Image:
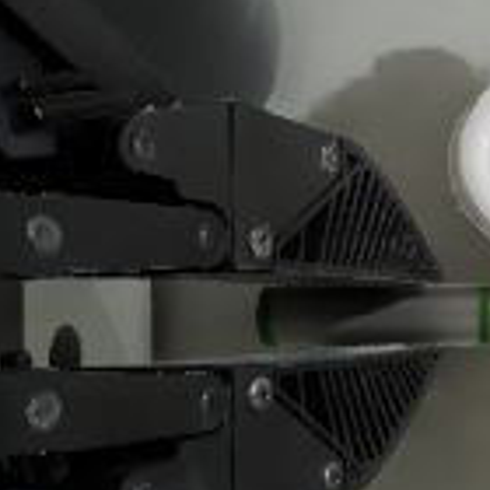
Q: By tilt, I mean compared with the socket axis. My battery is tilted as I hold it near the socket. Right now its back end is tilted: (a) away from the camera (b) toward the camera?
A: b

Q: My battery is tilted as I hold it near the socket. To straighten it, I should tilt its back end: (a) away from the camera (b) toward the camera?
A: a

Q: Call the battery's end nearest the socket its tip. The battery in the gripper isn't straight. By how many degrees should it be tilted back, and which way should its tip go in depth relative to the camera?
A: 4.4°, tip toward the camera

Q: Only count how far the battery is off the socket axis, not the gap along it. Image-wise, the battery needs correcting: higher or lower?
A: Lower

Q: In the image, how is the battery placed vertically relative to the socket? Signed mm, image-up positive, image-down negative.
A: +8.9 mm

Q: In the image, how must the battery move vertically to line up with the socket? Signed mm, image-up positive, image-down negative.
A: -8.9 mm

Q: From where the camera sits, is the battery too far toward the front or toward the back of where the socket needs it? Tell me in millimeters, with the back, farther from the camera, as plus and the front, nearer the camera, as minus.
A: +12.2 mm
